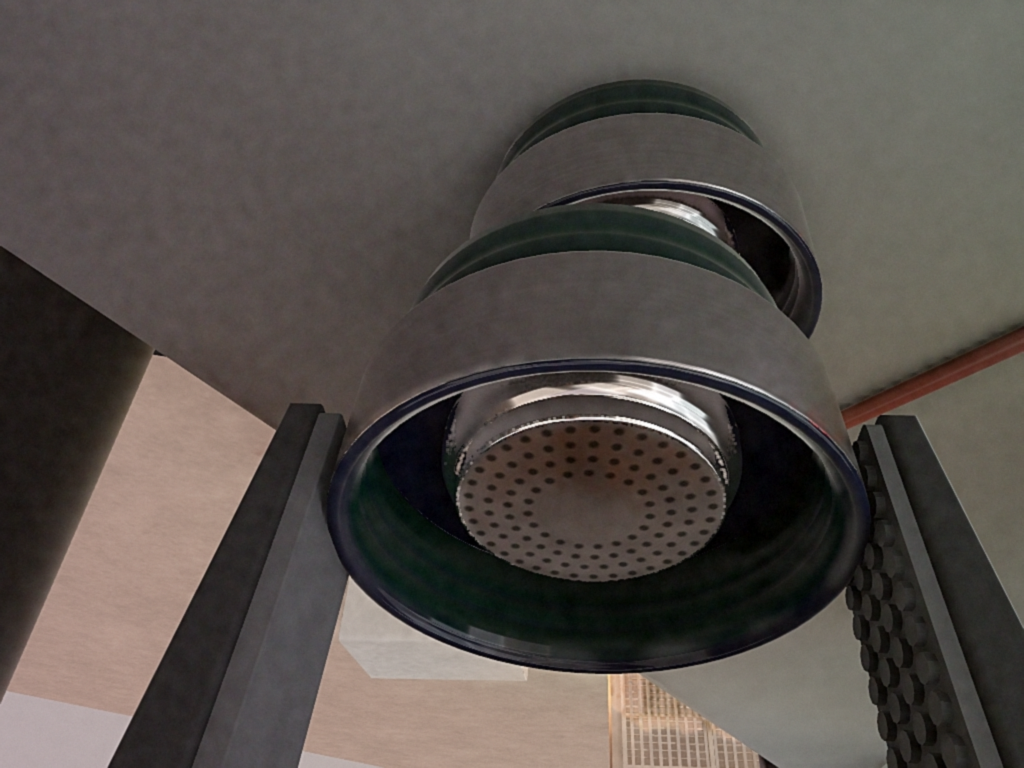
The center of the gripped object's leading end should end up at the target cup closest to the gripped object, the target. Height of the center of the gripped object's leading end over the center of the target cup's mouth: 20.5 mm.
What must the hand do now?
Swing the gripped object's tail end 8° away from the camera, pivoting on its leading end. Shift the gripped object 8.6 mm right and 14.8 mm away from the camera. Then push it straight in.
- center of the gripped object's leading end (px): (589, 361)
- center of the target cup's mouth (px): (636, 325)
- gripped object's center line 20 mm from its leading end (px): (588, 454)
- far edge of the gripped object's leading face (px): (597, 476)
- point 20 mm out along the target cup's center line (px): (641, 409)
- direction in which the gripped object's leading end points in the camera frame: [0.07, -0.70, 0.71]
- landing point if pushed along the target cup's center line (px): (588, 272)
